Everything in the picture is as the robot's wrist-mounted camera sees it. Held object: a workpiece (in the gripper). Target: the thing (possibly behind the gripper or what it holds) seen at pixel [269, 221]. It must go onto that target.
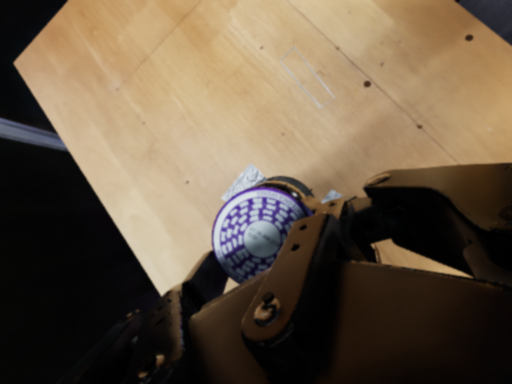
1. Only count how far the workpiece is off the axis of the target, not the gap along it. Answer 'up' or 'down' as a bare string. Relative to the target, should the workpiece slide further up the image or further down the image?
up
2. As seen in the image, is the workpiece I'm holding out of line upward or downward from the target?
downward
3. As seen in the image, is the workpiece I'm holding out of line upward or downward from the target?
downward
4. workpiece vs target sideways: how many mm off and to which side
2.2 mm, left
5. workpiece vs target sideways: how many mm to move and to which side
2.2 mm, right
